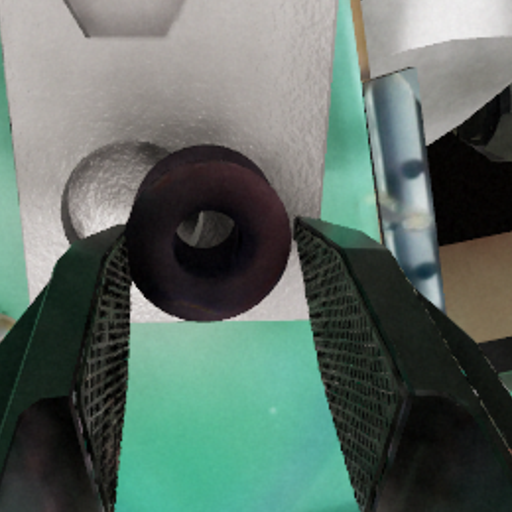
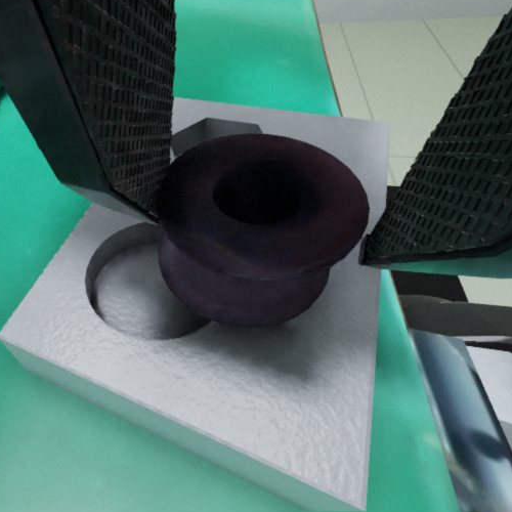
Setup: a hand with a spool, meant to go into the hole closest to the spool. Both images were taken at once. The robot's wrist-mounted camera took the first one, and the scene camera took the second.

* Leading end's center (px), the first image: [204, 218]
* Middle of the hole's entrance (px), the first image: [132, 214]
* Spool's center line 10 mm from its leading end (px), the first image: [207, 234]
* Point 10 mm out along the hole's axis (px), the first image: [129, 226]
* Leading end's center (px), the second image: [238, 253]
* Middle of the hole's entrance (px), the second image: [155, 273]
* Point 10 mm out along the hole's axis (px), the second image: [156, 247]
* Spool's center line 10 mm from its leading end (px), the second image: [250, 220]
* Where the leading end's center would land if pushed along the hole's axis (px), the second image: [227, 287]
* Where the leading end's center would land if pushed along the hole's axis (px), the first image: [200, 203]
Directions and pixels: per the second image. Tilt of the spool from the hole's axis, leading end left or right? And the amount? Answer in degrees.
0°
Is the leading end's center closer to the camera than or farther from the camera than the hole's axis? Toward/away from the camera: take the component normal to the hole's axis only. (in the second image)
Closer
